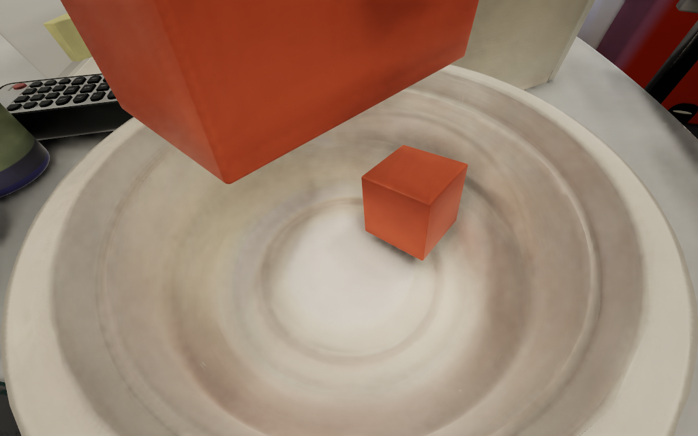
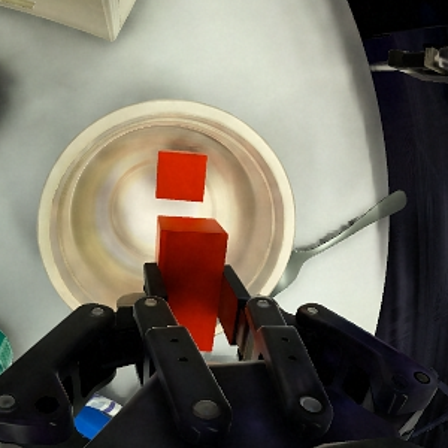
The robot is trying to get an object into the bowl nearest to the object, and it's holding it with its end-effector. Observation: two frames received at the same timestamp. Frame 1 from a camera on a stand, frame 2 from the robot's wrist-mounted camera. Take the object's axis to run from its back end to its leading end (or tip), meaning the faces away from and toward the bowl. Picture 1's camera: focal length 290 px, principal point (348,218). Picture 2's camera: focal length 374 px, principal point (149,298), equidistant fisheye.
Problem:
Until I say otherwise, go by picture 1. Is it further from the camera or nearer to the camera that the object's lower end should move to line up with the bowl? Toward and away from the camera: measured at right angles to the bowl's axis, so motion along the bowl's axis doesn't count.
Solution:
further
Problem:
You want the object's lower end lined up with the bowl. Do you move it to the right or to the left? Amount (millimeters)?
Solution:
right, 4.2 mm
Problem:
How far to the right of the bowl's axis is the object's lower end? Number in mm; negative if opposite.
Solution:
-4.2
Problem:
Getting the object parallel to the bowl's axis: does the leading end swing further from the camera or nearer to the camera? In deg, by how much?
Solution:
further, 4 degrees
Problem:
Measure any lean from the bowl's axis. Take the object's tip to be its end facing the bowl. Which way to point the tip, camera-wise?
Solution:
Away from the camera.
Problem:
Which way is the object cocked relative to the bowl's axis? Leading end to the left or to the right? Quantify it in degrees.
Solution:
left, 1 degree
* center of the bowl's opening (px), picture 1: (345,163)
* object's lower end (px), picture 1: (322,79)
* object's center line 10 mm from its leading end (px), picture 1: (318,15)
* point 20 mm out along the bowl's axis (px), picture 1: (343,93)
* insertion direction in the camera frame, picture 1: [0.01, 0.65, 0.76]
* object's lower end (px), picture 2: (181,272)
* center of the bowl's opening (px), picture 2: (170,236)
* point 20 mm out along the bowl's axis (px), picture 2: (174,249)
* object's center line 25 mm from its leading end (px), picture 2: (187,292)
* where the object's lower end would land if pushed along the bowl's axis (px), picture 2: (175,252)
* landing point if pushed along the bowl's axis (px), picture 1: (331,187)
